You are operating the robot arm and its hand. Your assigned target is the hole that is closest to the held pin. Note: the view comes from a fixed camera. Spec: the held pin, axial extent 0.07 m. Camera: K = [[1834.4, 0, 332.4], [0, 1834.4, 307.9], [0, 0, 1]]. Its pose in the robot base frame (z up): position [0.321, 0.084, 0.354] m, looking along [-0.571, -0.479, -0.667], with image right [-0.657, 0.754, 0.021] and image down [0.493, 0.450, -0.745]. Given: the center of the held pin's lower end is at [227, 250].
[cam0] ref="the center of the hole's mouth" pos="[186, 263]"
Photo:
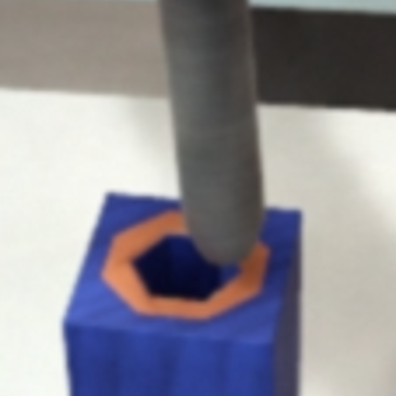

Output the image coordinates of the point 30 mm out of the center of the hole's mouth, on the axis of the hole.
[177, 65]

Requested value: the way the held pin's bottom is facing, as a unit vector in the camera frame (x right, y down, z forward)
[0.04, 0.77, 0.64]

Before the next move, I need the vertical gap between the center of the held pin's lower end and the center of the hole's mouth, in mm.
6.0

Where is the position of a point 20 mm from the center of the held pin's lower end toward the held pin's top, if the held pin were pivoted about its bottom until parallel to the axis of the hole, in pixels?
[224, 116]

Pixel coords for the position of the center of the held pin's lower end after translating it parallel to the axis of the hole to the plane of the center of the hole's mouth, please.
[228, 287]

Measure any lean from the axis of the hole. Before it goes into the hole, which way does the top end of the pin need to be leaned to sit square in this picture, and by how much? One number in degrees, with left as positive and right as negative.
-3°

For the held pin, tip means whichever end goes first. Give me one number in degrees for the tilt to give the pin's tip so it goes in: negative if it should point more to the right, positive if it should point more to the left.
+3°

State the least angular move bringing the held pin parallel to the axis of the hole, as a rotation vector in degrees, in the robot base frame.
[-4, -1, 0]

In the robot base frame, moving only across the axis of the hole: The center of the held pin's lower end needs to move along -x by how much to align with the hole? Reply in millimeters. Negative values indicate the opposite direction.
-0.4

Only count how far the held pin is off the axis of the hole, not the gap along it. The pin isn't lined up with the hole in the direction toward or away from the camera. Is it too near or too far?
Too near

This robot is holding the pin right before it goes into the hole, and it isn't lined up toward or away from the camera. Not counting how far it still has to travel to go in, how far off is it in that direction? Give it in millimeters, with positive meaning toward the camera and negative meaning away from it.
+4.7 mm

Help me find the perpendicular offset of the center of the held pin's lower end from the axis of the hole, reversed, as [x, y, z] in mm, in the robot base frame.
[0.4, -7.0, 0.0]

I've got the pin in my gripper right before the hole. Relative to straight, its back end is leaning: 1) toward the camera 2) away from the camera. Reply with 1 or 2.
2

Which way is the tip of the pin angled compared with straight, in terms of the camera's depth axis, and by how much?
Toward the camera, 2°

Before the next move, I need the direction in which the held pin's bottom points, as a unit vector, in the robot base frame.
[-0.02, 0.07, -1.00]
